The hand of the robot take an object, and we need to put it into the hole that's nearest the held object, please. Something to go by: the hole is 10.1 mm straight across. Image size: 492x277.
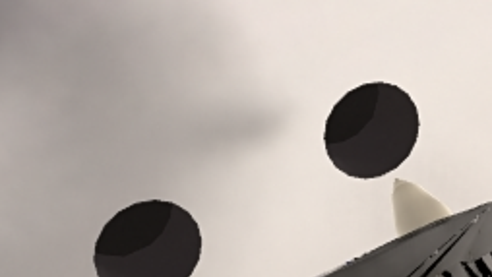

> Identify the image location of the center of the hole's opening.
[372, 130]
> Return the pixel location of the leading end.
[394, 177]
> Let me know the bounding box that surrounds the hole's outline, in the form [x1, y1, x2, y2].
[324, 81, 419, 178]
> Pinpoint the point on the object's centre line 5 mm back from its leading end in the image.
[408, 199]
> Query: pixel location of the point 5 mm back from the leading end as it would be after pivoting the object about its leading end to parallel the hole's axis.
[416, 197]
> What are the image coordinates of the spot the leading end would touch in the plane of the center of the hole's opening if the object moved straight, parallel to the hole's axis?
[338, 128]
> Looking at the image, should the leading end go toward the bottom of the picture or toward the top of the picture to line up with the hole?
Down
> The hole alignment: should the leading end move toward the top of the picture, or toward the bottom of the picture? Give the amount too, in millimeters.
0.9 mm down
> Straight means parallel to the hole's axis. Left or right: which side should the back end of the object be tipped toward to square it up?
Right
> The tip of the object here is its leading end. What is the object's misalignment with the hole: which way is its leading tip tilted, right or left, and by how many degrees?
Right, 9 degrees
